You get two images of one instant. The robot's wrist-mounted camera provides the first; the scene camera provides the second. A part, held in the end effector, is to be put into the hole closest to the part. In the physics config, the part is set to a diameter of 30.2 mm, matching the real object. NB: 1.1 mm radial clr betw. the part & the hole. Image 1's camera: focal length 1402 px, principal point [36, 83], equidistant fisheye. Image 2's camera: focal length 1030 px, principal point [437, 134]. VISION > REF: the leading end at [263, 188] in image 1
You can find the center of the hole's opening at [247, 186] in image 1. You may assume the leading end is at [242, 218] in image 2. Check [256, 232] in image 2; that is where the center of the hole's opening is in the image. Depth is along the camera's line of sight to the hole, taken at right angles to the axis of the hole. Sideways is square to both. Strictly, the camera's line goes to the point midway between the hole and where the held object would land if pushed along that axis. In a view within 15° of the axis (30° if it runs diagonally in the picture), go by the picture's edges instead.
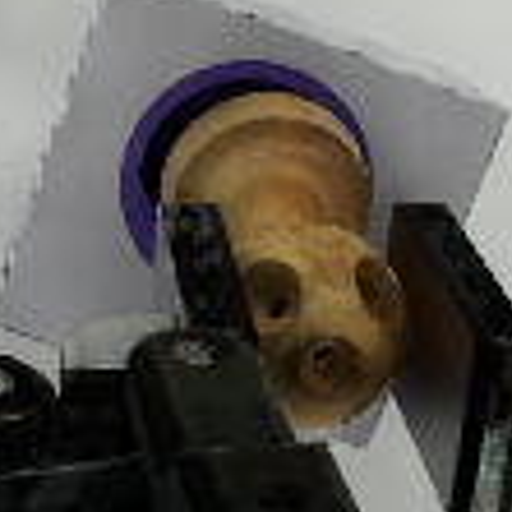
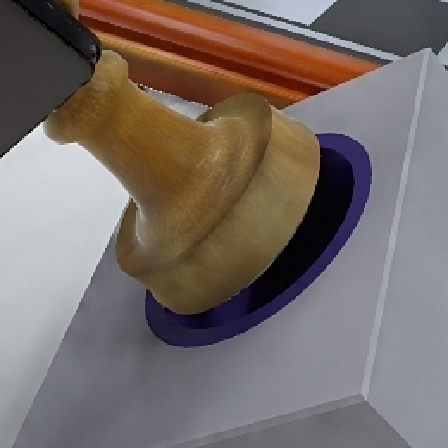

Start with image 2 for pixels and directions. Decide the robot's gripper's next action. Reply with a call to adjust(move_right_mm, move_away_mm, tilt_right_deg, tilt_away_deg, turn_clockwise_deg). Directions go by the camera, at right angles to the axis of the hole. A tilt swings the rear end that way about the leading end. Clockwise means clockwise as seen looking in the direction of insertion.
adjust(0.1, 2.1, 9, -1, 0)
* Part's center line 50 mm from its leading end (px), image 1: [321, 354]
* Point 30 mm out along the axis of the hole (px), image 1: [266, 240]
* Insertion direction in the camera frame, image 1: [0.06, -0.16, 0.98]
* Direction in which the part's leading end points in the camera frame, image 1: [0.01, -0.31, 0.95]
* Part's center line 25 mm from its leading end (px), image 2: [96, 109]
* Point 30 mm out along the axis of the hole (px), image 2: [112, 77]
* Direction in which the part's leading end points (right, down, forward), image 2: [0.61, 0.58, 0.54]
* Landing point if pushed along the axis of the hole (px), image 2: [260, 238]
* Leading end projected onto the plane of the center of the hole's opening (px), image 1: [260, 182]
